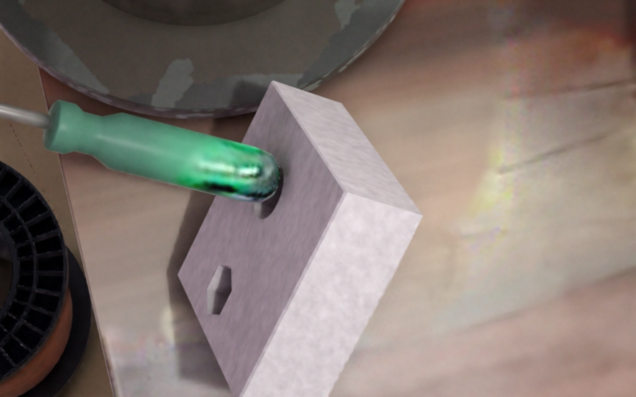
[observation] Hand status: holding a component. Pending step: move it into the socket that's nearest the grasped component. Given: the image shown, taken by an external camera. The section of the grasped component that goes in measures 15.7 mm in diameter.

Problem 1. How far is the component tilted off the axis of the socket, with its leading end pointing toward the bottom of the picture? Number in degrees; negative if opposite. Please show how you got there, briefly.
Leading end at (272, 180)
50 mm back along its center line: (105, 138)
If it were straight, that would be at (111, 131)
The difference has a component of 8.8 px toward the bottom of the picture
At about 3.71 px/mm, that's 8.8 / 3.71 = 2.4 mm
Its back end leans asin(2.4 / 50) = 3° that way, so its leading end points toward the top of the picture
Answer: -3
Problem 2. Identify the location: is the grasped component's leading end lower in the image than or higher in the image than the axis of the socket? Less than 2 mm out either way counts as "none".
higher
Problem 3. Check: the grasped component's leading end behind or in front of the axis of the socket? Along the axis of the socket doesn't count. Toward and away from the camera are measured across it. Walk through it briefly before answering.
Leading end at (272, 180), socket at (268, 190)
Gap along the axis ≈ 2.1 mm
Pushed straight in, it lands at (279, 182)
Its miss has a component of 8.0 px toward the viewer
Scale that way ≈ 1.52 px/mm
Offset = 8.0 / 1.52 = 5.3 mm
Answer: in front
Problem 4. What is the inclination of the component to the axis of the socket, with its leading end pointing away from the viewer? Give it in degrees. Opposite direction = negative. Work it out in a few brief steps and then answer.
Leading end at (272, 180)
50 mm back along its center line: (105, 138)
If it were straight, that would be at (111, 131)
The difference has a component of 4.3 px away from the viewer
At about 1.28 px/mm, that's 4.3 / 1.28 = 3.4 mm
Its back end leans asin(3.4 / 50) = 4° that way, so its leading end points toward the viewer
Answer: -4
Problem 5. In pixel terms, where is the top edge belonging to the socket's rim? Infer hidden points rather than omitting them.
(277, 161)
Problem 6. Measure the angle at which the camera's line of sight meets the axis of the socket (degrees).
65
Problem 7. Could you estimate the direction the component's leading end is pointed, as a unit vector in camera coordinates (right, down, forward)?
[0.89, 0.22, 0.39]
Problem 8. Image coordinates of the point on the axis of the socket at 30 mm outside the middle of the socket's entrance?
(174, 162)
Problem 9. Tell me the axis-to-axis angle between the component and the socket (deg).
5
